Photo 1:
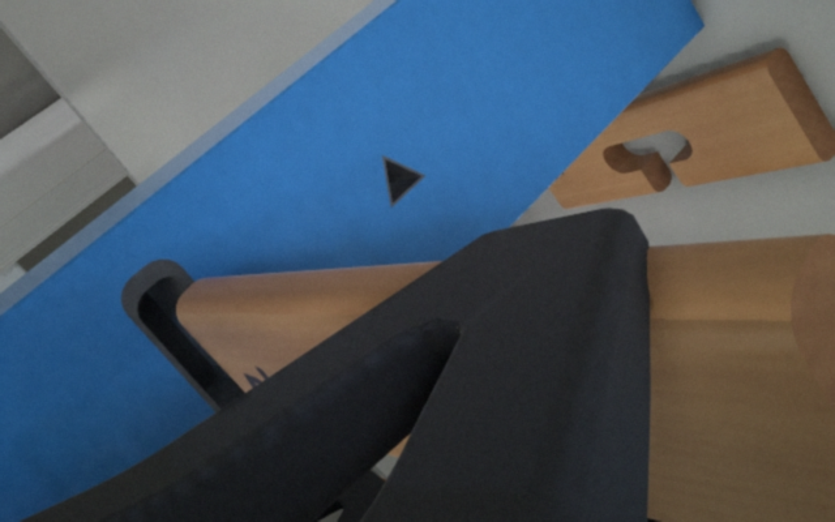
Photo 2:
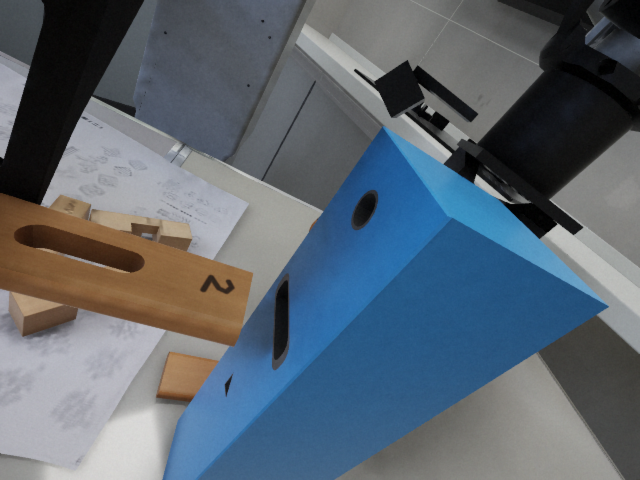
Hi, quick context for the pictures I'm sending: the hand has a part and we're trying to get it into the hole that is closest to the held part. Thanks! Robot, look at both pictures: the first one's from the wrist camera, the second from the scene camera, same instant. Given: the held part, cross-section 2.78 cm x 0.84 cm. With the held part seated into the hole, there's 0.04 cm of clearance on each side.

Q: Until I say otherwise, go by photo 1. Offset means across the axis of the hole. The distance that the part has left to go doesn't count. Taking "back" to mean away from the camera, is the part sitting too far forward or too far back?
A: too far back
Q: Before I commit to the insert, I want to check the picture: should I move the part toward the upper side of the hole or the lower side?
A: Move it toward the lower side in the picture.
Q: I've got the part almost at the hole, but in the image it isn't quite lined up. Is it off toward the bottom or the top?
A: top
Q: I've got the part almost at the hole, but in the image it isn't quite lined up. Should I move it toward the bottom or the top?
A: bottom
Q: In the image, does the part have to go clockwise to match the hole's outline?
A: Yes.
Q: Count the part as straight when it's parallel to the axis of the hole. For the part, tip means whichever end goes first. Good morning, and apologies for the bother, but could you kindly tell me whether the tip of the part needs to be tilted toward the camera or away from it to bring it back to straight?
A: Away
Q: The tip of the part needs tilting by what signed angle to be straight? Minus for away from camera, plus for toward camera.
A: -6.4°
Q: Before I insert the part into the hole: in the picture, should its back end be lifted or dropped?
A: Dropped
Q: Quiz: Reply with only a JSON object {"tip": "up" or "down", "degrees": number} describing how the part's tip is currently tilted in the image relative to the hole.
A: {"tip": "down", "degrees": 3.1}
